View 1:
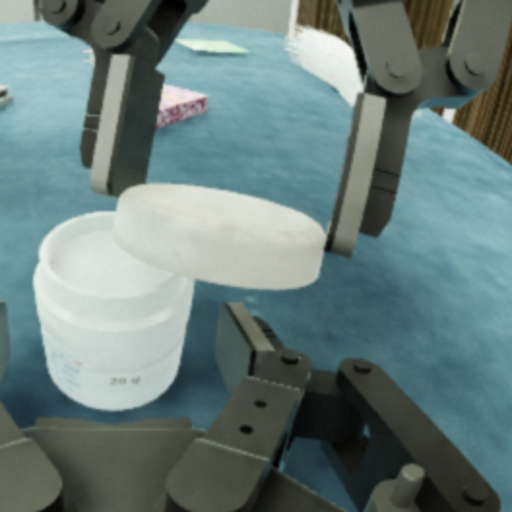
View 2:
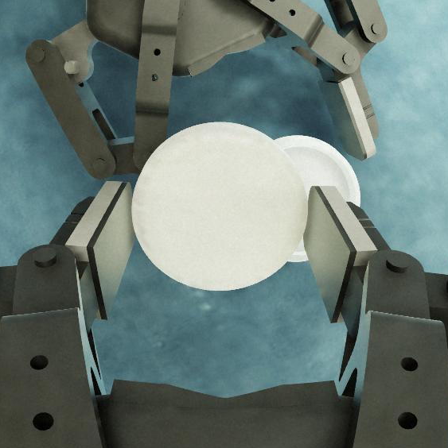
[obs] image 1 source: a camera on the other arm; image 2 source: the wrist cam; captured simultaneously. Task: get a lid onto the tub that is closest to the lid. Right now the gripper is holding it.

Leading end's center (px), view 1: [216, 249]
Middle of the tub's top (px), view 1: [114, 248]
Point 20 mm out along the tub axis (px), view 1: [115, 188]
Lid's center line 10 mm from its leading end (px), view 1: [223, 212]
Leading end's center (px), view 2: [219, 205]
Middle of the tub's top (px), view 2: [303, 200]
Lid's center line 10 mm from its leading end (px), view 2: [220, 217]
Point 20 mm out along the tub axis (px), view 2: [316, 203]
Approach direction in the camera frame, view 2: [0.04, 0.08, 1.00]
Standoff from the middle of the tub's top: 0.92 cm
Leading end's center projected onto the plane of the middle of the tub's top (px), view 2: [220, 203]
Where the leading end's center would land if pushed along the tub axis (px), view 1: [211, 276]
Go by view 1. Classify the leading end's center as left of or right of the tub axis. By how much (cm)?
Right, 2.84 cm
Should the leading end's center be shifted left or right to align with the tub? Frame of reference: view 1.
Left
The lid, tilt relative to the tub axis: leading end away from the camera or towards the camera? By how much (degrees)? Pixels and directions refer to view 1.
Towards, 18.4°
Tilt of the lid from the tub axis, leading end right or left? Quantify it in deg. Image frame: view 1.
Left, 3.7°
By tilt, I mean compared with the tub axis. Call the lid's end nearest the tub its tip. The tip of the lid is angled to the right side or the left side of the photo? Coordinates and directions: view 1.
It is angled to the left side.
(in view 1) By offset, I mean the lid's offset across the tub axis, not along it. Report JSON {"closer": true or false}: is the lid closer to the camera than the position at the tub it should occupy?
{"closer": true}
